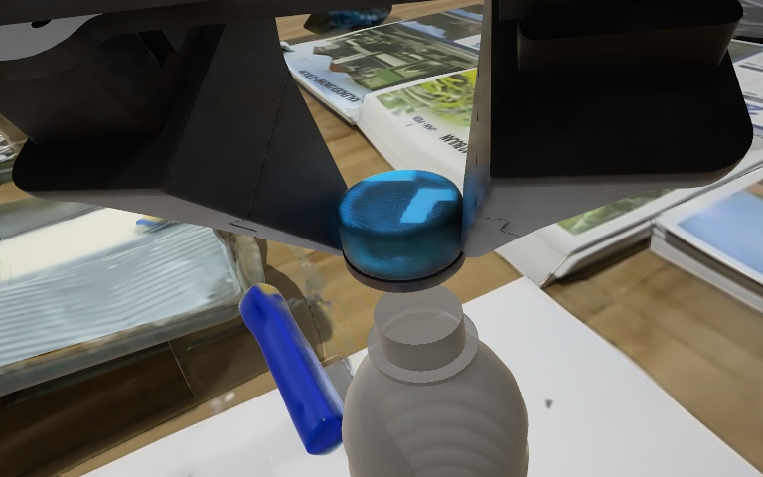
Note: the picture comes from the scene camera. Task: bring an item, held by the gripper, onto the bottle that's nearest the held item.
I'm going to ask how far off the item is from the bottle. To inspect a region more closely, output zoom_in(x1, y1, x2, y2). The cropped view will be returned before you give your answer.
zoom_in(280, 130, 540, 390)
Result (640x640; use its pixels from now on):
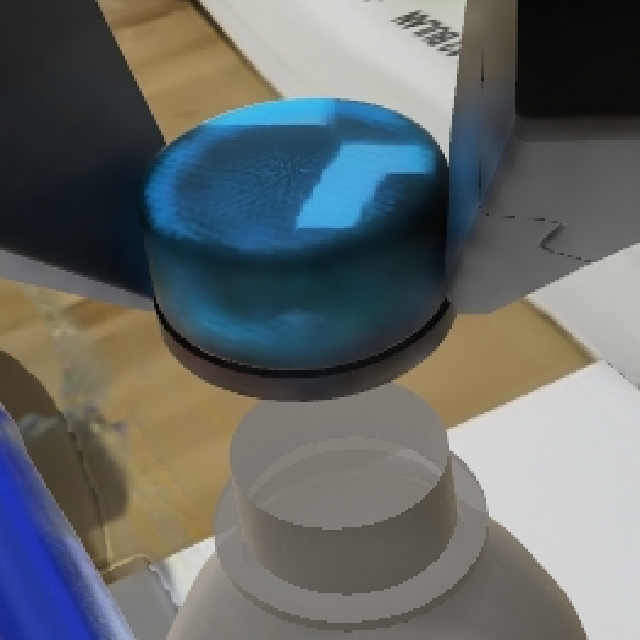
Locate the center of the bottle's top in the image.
[337, 445]
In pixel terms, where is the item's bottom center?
[306, 298]
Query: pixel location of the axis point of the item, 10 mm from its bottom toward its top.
[297, 220]
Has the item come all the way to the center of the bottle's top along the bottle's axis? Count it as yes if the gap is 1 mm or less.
No
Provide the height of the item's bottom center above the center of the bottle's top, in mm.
24.2 mm
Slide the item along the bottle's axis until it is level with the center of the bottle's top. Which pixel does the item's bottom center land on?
[324, 461]
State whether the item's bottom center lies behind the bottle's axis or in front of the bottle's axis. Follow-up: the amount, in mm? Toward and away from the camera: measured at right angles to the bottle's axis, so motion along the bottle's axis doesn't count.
In front, 2.4 mm
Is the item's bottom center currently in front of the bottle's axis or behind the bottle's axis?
In front
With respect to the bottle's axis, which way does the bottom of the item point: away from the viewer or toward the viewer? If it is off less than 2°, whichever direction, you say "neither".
neither
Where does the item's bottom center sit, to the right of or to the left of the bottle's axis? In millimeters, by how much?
Left, 1.8 mm
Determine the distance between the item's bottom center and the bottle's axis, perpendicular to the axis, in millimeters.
3.0 mm
